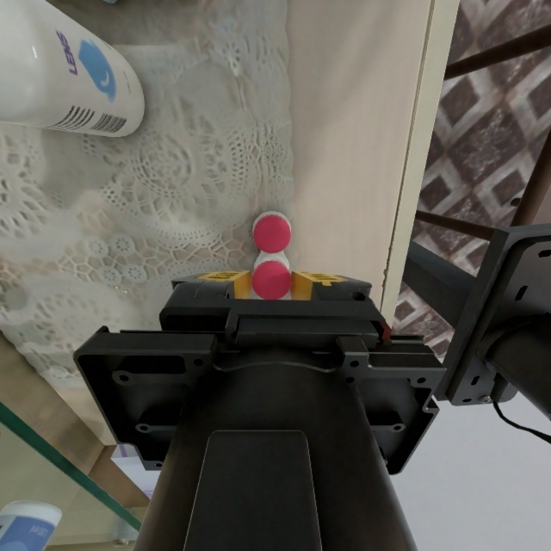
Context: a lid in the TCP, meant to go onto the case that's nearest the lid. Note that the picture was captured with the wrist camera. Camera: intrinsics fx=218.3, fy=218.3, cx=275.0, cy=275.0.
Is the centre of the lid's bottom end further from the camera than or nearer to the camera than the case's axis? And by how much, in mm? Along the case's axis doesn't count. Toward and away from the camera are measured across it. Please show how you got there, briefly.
Leading end at (271, 278), case at (271, 271)
Gap along the axis ≈ 22.1 mm
Pushed straight on, it lands at (271, 265)
Its miss has a component of 5.4 px nearer to the camera
Scale that way ≈ 1.08 px/mm
Offset = 5.4 / 1.08 = 5.0 mm
Answer: 5.0 mm nearer

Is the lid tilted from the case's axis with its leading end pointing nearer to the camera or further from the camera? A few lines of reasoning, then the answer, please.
If it were straight, the lid would be seen about 29° from end-on
It's seen about 21° from end-on
Its back end leans 29 - 21 = 8° nearer to the camera, so its leading end points further from the camera
Answer: Further
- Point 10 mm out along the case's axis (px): (271, 276)
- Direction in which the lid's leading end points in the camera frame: [-0.03, -0.35, 0.94]
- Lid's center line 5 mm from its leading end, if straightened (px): (271, 282)
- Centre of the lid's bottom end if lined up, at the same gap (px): (272, 284)
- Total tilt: 8°
